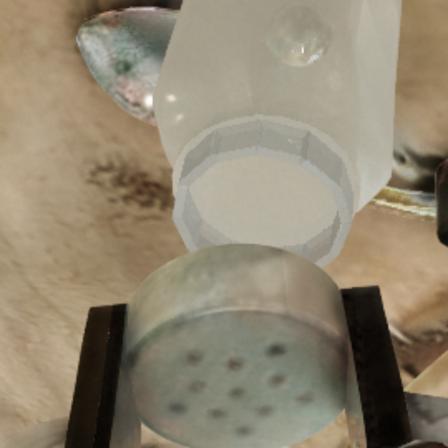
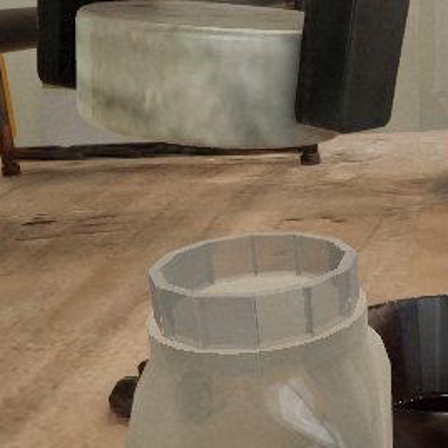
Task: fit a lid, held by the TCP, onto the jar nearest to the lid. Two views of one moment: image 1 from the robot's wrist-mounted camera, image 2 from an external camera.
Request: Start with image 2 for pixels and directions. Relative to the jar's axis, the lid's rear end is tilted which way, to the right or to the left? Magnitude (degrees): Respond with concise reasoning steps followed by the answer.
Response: Leading end at (212, 120)
10 mm back along its center line: (215, 53)
If it were straight, that would be at (205, 53)
The difference has a component of 10.7 px to the right
At about 6.64 px/mm, that's 10.7 / 6.64 = 1.6 mm
Its rear end leans asin(1.6 / 10) = 9° that way, so its leading end points to the left
So: Right, 9°
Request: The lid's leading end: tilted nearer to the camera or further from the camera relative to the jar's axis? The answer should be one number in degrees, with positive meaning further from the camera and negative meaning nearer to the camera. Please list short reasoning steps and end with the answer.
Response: If it were straight, the lid would be seen about 82° from end-on
It's seen about 79° from end-on
Its rear end leans 82 - 79 = 3° nearer to the camera, so its leading end points further from the camera
So: 3
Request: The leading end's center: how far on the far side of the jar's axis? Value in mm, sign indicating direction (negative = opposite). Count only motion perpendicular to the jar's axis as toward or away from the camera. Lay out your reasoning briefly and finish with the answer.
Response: Image 2: leading end at (212, 120), jar at (252, 260)
Image 1: leading end at (235, 324), jar at (260, 220)
Let g be the gap along the axis, d the offset away from image 2's camera, and s the offset to the right in image 2
s ≈ -3.9 mm
In image 2 it looks 22.1 mm out along the axis: 0.95 g + 0.3 d = 22.1
In image 1 it looks 19.4 mm out along the axis: 0.67 g - 0.55 d - 0.49 s = 19.4
Solving: g = 24.1 mm, d = -2.5 mm
So: -2.5
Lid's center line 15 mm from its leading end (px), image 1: (238, 385)
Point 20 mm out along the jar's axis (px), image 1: (247, 293)
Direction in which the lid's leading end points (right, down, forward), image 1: [0.00, -0.74, 0.68]
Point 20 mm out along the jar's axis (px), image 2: (240, 141)
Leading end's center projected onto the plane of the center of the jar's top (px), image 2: (229, 267)
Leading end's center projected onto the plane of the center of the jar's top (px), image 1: (251, 235)
